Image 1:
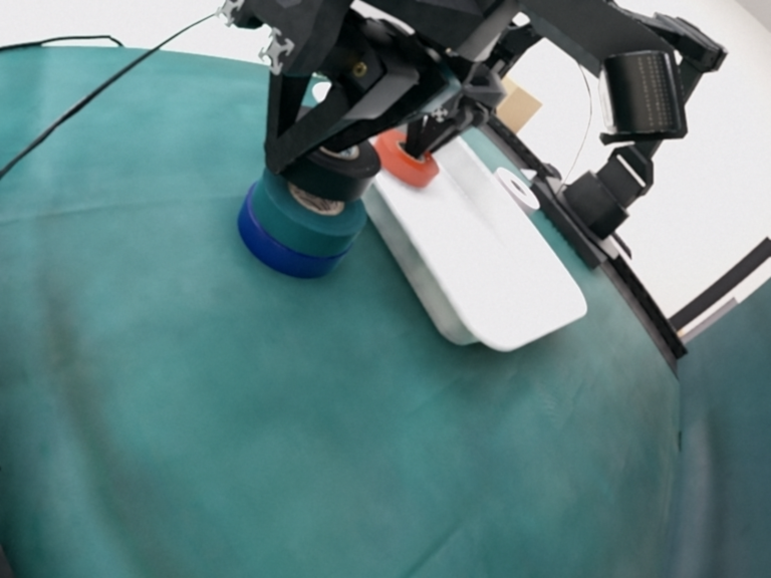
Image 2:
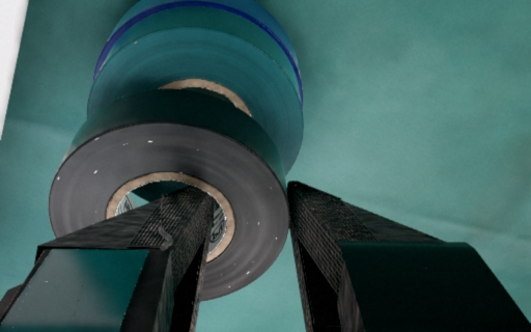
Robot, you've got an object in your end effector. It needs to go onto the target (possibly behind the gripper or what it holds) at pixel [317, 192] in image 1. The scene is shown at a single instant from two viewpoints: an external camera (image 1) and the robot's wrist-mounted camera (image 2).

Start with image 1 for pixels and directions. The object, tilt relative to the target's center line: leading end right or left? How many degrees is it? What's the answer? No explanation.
0 degrees

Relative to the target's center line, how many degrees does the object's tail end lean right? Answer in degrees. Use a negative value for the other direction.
0

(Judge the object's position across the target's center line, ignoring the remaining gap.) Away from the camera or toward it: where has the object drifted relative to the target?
Away from it

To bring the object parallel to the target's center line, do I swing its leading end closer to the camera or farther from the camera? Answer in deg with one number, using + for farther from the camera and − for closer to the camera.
-1

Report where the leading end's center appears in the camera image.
[316, 162]

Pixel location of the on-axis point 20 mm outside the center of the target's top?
[332, 167]

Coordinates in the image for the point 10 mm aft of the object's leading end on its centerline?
[324, 149]

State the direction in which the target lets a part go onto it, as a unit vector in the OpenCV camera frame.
[-0.54, 0.59, 0.60]

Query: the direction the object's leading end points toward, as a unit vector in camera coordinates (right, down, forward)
[-0.54, 0.58, 0.62]

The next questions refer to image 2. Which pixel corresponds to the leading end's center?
[177, 185]

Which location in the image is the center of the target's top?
[196, 131]

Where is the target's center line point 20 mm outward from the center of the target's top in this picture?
[191, 167]

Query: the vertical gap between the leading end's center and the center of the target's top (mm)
11.2 mm

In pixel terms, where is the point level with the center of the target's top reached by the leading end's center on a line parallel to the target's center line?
[181, 165]

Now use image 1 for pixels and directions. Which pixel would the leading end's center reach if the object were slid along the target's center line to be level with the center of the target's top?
[308, 176]
